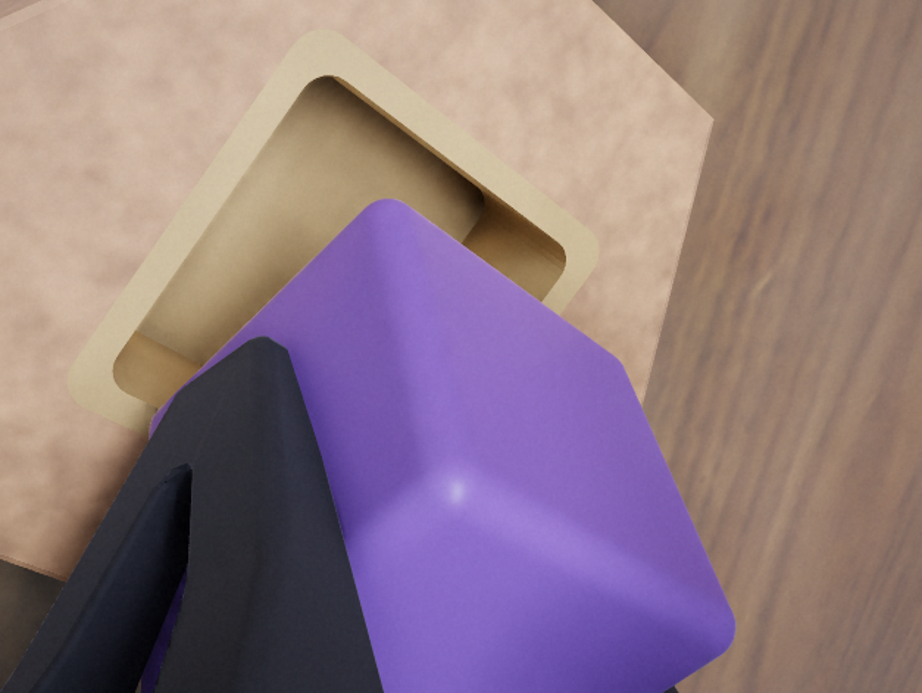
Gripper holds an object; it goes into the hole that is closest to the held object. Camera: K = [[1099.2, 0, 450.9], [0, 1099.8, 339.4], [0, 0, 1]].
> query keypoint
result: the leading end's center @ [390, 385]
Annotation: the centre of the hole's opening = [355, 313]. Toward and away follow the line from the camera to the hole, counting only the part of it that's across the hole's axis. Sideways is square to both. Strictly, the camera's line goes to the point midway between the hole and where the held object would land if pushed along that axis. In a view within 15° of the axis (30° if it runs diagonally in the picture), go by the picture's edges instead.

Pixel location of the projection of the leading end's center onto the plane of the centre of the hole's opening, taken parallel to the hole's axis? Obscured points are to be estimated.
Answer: [367, 356]

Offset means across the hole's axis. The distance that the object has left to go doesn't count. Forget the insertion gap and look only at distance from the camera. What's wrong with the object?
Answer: Too far from the camera.

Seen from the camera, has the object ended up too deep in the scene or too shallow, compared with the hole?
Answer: Too deep

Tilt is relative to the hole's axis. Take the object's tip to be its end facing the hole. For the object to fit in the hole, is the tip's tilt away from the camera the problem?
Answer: No

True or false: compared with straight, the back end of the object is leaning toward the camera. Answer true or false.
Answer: false

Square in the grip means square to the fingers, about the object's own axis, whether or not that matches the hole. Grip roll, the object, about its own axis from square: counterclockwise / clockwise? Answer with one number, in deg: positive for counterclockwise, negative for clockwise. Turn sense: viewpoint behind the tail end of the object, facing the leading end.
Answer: 1

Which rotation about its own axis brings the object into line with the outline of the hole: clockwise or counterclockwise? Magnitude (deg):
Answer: Counterclockwise, 1 degree

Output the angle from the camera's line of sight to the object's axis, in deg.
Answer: 44 degrees

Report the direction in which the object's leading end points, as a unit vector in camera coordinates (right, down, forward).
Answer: [-0.18, -0.65, 0.74]

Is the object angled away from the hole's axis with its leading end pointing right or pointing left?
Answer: Right

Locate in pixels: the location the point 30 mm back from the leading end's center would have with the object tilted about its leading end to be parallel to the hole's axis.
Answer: [501, 520]

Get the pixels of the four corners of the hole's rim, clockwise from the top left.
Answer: [321, 62], [576, 255], [382, 516], [100, 380]
